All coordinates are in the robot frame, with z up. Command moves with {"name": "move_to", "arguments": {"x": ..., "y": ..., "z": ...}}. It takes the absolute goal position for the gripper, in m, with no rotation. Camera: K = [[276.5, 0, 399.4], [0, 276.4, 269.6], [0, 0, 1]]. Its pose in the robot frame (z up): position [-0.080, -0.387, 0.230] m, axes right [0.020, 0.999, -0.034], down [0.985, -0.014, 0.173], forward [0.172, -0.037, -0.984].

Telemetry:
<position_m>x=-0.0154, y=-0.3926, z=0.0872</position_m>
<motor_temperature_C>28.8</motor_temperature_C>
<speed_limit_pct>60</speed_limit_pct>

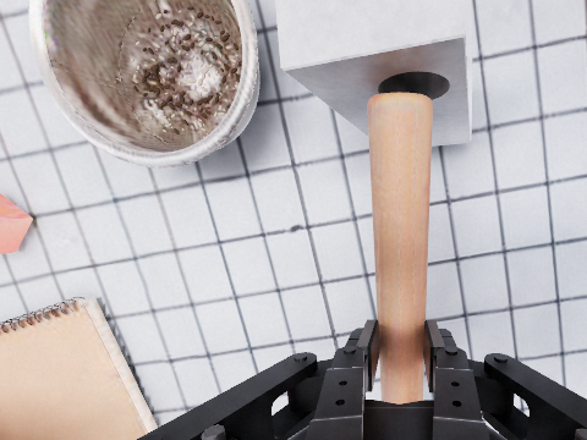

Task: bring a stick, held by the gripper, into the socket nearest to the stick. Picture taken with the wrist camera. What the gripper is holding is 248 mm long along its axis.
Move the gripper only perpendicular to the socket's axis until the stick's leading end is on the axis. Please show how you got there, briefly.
Now at x=-0.0154, y=-0.3926, z=0.0872
Move by x=0.0000, y=0.0059, z=-0.0050
x: -0.0154 + 0.0000 = -0.0154
y: -0.3926 + 0.0059 = -0.3867
z: 0.0872 - 0.0050 = 0.0822
Answer: {"name": "move_to", "arguments": {"x": -0.0154, "y": -0.3867, "z": 0.0822}}
